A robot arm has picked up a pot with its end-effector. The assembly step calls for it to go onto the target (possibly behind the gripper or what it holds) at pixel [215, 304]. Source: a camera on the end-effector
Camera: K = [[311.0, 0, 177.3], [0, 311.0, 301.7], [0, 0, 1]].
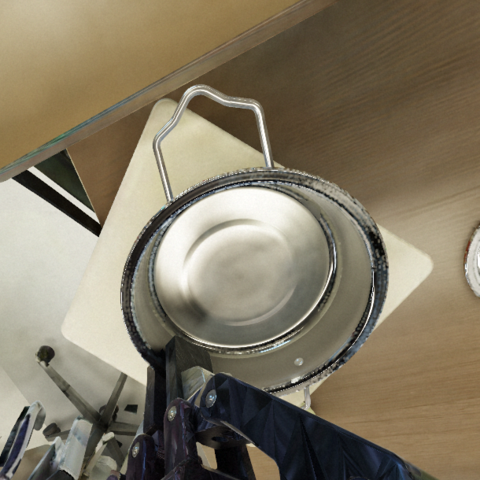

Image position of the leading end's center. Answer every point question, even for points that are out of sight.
(239, 276)

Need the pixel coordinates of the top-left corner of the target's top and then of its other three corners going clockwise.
(158, 90), (443, 261), (254, 451), (57, 334)

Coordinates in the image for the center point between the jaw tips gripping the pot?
(177, 359)

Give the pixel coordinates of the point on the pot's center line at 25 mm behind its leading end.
(248, 302)

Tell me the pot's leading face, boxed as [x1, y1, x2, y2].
[149, 180, 333, 348]

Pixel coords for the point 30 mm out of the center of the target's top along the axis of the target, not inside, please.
(209, 328)

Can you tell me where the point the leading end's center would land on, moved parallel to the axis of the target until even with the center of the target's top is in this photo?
(240, 266)

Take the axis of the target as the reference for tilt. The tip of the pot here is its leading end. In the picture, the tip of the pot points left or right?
left

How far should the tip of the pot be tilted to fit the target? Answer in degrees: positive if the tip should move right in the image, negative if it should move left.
+10.8°

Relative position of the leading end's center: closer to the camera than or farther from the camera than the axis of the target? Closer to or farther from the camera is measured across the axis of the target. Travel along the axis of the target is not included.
closer

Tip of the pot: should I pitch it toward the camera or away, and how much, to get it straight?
Away, 6.1°

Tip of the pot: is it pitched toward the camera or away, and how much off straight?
Toward, 6.1°
